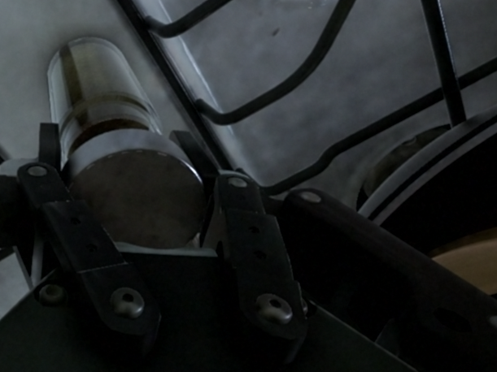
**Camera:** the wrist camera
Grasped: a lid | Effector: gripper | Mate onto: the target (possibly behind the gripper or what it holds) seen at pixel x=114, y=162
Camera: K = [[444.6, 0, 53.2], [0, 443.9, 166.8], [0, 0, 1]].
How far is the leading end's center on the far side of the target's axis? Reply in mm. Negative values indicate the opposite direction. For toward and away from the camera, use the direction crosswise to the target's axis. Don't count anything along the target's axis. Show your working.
Leading end at [124, 191], target at [114, 162]
Gap along the axis ≈ 20.7 mm
Pushed straight on, it lands at [114, 158]
Its miss has a component of 3.8 px toward the camera
Scale that way ≈ 2.3 px/mm
Offset = 3.8 / 2.3 = 1.7 mm
So: -1.7
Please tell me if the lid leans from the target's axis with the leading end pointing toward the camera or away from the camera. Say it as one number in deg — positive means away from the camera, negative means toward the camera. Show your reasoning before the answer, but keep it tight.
Leading end at [124, 191]
10 mm back along its center line: [130, 208]
If it were straight, that would be at [130, 210]
The difference has a component of 1.8 px toward the camera
At about 2.56 px/mm, that's 1.8 / 2.56 = 0.7 mm
Its rear end leans asin(0.7 / 10) = 4° that way, so its leading end points away from the camera
So: 4
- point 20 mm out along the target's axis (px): [124, 194]
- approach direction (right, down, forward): [-0.05, -0.53, 0.85]
